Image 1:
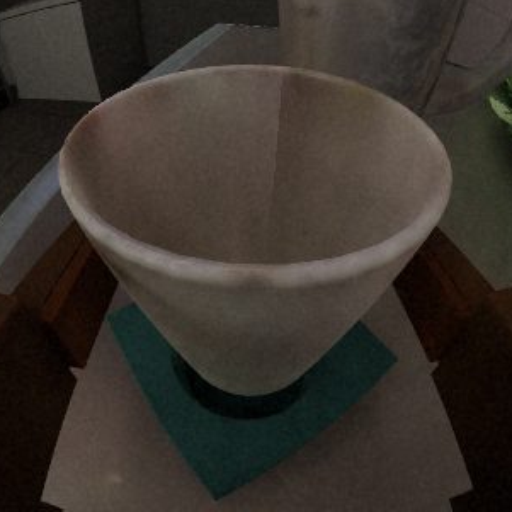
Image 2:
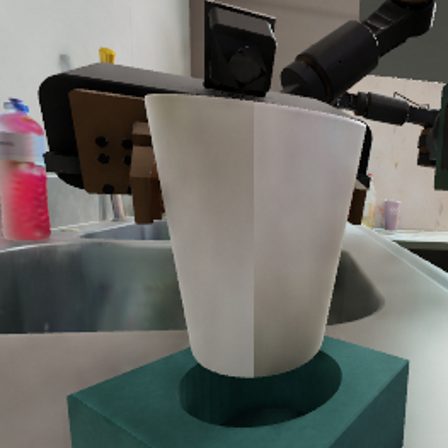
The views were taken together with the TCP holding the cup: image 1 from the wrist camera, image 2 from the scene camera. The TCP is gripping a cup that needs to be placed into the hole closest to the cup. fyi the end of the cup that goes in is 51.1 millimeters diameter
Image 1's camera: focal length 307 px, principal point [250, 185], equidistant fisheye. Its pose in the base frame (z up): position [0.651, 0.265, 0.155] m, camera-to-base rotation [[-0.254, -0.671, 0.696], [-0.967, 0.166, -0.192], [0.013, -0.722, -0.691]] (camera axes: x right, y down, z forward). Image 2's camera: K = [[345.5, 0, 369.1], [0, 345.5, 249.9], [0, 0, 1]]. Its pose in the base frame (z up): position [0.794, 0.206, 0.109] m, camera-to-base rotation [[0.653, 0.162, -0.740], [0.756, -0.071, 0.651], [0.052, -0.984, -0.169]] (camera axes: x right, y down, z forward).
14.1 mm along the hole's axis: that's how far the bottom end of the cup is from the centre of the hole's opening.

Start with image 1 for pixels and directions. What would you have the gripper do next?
Tilt the cup's top 6 degrees to the near side, pivoting on its bottom. Then guide it straight in.
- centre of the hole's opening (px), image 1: [245, 346]
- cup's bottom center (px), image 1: [250, 333]
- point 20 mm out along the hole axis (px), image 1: [245, 328]
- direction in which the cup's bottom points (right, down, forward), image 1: [-0.01, 0.79, 0.61]
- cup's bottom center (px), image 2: [260, 340]
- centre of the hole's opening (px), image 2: [264, 375]
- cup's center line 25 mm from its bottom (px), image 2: [261, 274]
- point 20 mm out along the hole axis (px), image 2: [264, 323]
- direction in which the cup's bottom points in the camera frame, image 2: [-0.10, 0.96, 0.26]
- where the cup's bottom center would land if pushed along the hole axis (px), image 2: [260, 376]
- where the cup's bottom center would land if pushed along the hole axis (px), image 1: [249, 345]
